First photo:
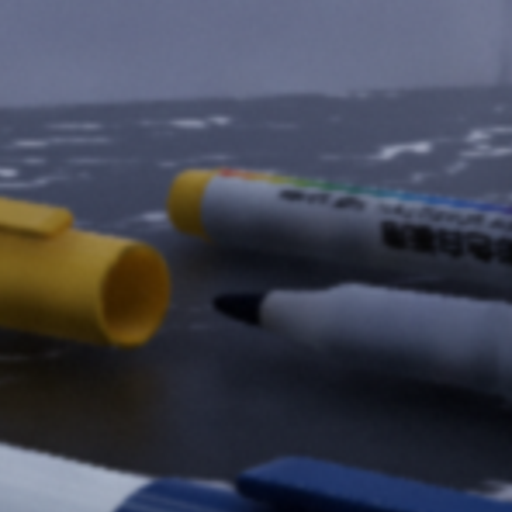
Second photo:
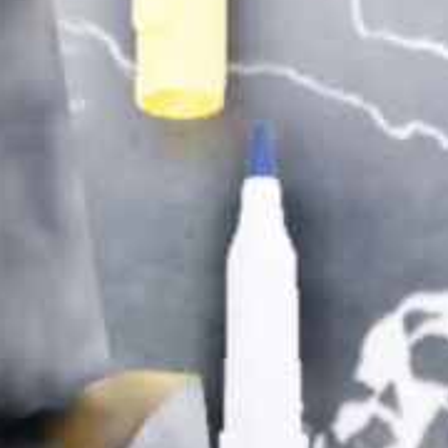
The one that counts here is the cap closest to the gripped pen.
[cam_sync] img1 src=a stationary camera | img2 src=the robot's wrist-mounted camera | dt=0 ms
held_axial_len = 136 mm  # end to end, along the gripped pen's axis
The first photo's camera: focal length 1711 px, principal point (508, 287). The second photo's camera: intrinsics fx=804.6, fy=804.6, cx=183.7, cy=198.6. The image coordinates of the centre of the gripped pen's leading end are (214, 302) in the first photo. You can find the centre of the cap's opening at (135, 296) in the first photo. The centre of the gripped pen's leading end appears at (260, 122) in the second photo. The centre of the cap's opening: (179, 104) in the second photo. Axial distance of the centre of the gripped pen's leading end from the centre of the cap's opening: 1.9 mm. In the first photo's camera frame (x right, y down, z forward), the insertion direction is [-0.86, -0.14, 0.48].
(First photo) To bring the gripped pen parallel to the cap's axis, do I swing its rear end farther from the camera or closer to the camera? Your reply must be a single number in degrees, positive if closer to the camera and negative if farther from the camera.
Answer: -0.2

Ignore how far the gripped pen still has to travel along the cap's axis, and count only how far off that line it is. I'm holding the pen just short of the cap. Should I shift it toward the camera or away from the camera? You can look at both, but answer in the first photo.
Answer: I should shift it toward the camera.

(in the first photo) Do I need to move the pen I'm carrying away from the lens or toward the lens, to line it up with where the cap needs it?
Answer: I need to move it toward the lens.
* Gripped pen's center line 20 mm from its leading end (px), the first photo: (373, 328)
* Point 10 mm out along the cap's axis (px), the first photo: (213, 311)
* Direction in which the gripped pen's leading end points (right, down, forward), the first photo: [-0.87, -0.12, 0.48]
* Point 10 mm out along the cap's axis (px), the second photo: (178, 183)
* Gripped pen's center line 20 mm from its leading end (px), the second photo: (261, 283)
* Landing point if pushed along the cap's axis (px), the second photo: (260, 108)
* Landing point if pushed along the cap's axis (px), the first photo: (199, 299)

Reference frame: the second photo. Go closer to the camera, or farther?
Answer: Closer.
